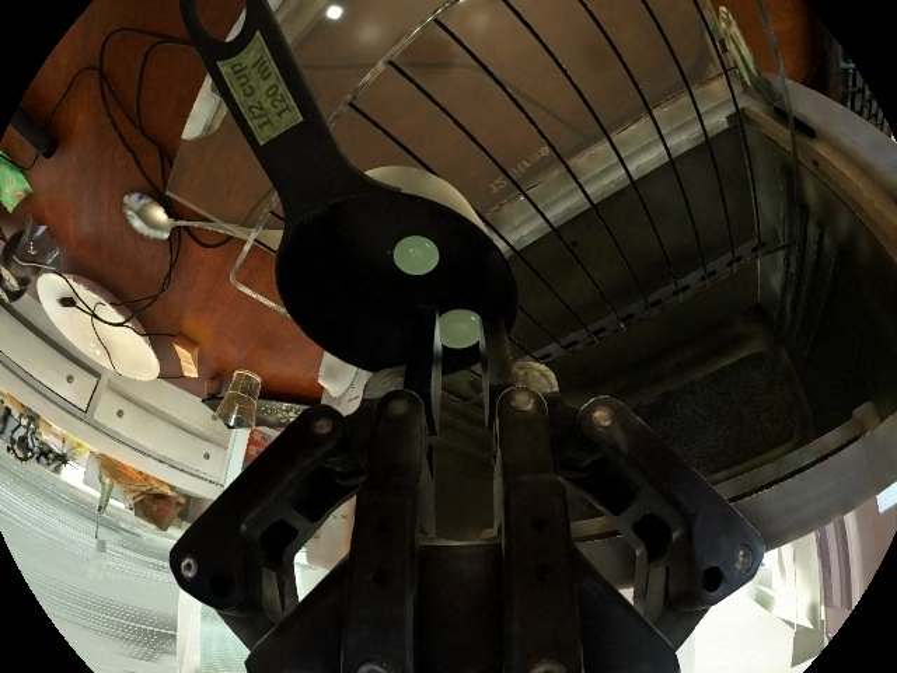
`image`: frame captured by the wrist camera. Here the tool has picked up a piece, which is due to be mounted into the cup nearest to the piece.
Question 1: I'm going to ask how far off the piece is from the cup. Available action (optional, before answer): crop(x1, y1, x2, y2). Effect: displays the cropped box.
crop(150, 40, 680, 570)
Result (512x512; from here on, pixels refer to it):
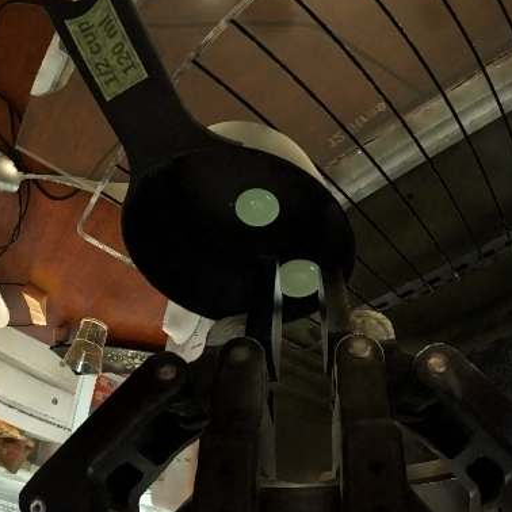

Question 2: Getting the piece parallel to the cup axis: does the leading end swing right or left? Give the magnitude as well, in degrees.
0 deg

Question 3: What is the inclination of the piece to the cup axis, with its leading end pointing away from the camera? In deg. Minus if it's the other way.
1

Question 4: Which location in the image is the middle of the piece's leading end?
[298, 271]

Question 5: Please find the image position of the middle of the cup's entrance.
[239, 260]

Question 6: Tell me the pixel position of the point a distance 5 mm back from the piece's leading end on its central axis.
[298, 282]

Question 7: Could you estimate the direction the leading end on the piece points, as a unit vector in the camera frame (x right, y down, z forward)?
[0.00, -0.79, 0.62]

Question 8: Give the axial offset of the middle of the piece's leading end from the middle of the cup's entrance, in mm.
1.8

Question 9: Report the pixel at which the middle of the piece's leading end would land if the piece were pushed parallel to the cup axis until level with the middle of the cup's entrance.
[298, 267]
